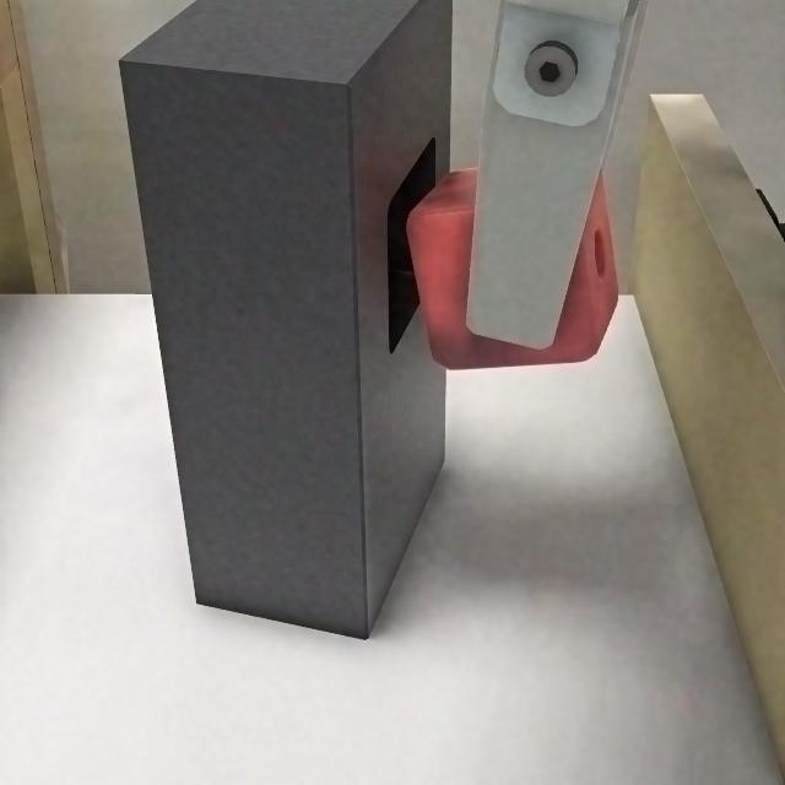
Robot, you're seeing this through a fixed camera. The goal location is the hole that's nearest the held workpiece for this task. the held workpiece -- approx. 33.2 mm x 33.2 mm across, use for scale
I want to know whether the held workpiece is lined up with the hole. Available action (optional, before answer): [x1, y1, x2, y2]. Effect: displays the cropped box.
[250, 30, 680, 460]
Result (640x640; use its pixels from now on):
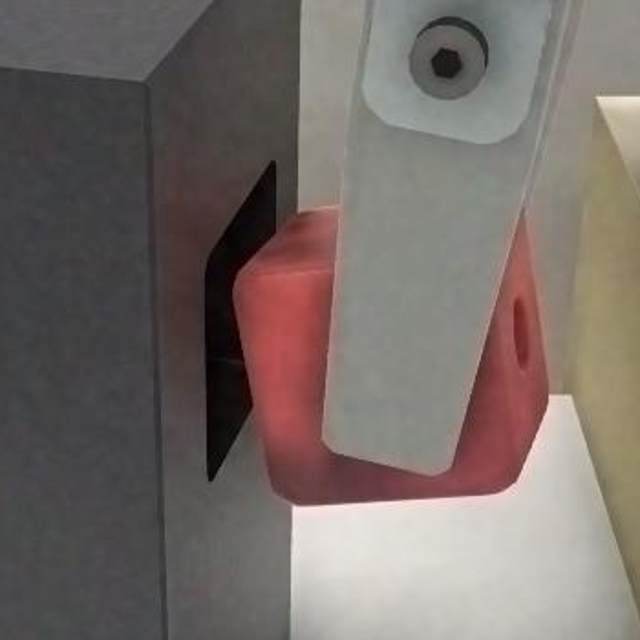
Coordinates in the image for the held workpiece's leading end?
(280, 356)
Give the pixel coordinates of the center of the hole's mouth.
(242, 319)
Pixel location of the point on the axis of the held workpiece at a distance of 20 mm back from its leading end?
(423, 343)
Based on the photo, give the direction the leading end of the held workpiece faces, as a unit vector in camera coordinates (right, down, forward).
[-0.93, 0.05, 0.35]
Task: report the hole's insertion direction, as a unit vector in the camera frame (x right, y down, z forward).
[-0.96, -0.16, 0.24]
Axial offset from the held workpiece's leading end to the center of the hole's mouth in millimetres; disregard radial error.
5.5 mm
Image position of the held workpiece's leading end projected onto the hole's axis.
(281, 325)
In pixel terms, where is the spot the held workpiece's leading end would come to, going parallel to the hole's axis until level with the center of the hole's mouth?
(240, 351)
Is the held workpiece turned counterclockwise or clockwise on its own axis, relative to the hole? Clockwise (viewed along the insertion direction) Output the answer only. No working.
clockwise
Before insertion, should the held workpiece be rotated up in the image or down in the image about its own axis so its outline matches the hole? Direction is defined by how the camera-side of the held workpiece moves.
down
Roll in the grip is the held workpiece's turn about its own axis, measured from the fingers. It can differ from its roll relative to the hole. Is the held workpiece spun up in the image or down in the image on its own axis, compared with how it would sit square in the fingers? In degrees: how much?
8° up
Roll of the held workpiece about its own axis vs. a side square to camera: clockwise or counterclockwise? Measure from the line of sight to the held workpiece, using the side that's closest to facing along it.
counterclockwise
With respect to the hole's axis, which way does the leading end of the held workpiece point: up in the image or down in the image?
down
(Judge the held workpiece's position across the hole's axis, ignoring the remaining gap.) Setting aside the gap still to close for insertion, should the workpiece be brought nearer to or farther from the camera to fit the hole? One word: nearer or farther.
nearer
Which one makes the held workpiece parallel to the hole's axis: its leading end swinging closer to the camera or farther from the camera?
closer
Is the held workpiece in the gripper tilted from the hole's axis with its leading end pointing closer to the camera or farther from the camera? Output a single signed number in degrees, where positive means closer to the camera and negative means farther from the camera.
-6
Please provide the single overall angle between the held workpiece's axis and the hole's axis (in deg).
14
